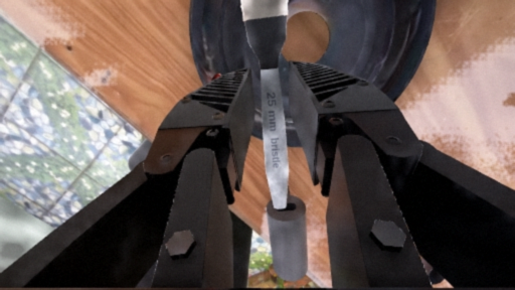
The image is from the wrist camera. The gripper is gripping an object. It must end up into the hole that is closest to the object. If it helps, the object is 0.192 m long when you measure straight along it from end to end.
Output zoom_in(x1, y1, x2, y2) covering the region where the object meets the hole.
zoom_in(230, 140, 350, 260)
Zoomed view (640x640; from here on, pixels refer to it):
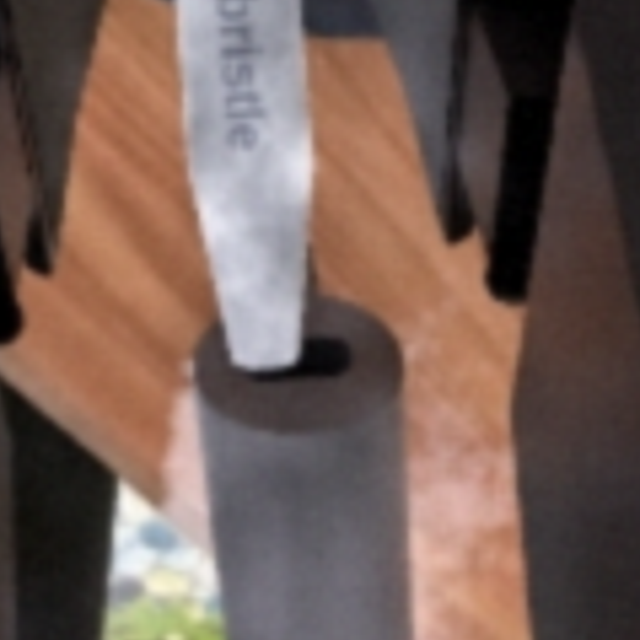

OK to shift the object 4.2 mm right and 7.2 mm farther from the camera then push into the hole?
Yes. It's already straight, so go ahead.

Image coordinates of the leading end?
(264, 352)

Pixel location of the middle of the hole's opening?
(295, 357)

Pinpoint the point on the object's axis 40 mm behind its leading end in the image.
(244, 93)

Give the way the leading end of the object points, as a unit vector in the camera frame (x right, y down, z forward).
[0.11, 0.90, 0.43]

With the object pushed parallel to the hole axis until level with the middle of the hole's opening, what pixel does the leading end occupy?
(268, 394)

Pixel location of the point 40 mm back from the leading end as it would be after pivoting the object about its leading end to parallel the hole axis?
(239, 88)
